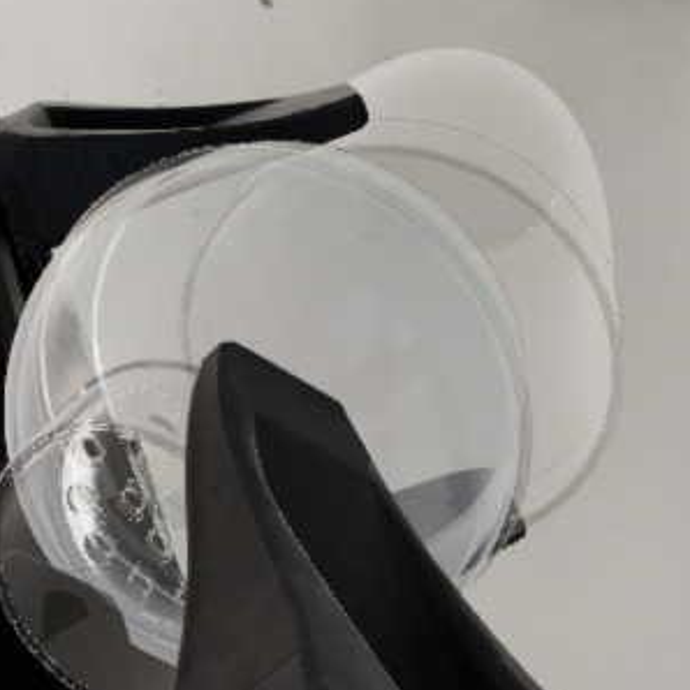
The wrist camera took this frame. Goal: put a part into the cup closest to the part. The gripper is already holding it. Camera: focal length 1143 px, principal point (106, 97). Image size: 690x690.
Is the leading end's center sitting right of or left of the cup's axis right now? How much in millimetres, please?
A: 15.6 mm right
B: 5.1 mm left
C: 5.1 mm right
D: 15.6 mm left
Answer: D
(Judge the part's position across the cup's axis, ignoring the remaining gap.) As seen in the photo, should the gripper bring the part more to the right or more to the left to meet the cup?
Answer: It should bring it more to the right.
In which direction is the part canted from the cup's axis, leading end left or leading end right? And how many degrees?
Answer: 4.1 degrees right
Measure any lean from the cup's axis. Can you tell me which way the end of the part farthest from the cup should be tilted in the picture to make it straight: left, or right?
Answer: Right
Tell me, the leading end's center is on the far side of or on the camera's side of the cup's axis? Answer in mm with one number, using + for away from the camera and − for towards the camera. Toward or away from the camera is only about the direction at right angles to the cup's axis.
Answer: -2.3
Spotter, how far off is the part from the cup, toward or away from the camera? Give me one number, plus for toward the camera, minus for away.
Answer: +2.3 mm
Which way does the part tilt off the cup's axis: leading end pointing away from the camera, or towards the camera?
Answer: Away
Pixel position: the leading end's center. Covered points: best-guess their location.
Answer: (291, 358)
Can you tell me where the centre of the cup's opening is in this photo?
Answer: (386, 353)
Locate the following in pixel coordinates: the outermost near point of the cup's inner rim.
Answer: (468, 171)
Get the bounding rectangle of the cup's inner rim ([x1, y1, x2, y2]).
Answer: [188, 152, 612, 541]
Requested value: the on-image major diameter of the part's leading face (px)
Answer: 461
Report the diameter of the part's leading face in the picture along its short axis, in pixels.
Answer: 400
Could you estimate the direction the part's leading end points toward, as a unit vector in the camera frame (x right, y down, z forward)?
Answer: [0.42, -0.15, 0.90]
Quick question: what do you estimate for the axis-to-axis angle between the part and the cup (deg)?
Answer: 4.9
